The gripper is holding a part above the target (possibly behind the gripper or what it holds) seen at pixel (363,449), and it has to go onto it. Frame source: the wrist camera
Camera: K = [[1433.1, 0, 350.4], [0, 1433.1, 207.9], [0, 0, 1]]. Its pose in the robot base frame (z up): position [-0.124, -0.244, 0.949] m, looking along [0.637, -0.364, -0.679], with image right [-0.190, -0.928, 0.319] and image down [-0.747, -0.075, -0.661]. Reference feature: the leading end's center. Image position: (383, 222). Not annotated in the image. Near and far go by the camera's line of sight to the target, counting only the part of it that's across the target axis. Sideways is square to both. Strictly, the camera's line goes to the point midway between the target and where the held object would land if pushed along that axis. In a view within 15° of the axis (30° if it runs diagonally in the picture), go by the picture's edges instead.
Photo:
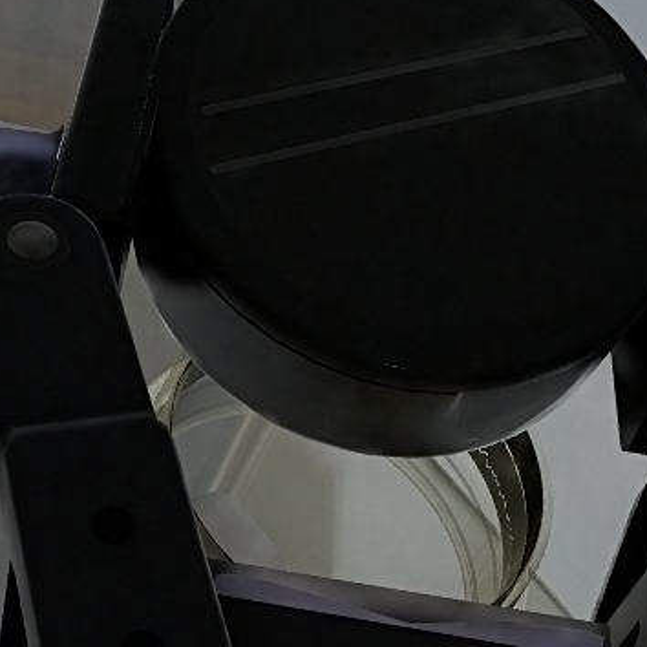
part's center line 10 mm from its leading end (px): (405, 173)
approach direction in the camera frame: [-0.32, 0.66, 0.68]
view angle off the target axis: 39 deg
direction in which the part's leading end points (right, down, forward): [-0.21, 0.52, 0.83]
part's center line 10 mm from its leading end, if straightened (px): (415, 159)
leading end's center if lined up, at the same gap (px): (446, 309)
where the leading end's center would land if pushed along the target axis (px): (309, 366)

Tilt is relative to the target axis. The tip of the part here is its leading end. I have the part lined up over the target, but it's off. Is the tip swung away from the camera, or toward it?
Away from the camera.

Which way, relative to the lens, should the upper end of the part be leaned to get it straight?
Away from the lens

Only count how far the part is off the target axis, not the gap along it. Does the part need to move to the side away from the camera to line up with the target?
No

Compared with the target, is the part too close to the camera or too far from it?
Too far

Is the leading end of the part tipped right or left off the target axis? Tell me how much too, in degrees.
1 deg right

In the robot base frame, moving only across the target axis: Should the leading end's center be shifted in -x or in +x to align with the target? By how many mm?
12 mm -x

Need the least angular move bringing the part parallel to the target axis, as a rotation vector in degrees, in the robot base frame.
[9, 11, 0]

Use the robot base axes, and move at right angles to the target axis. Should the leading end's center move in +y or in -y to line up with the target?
-y

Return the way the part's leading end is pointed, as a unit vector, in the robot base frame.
[0.18, -0.15, -0.97]

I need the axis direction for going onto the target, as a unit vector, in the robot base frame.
[0.00, 0.00, -1.00]
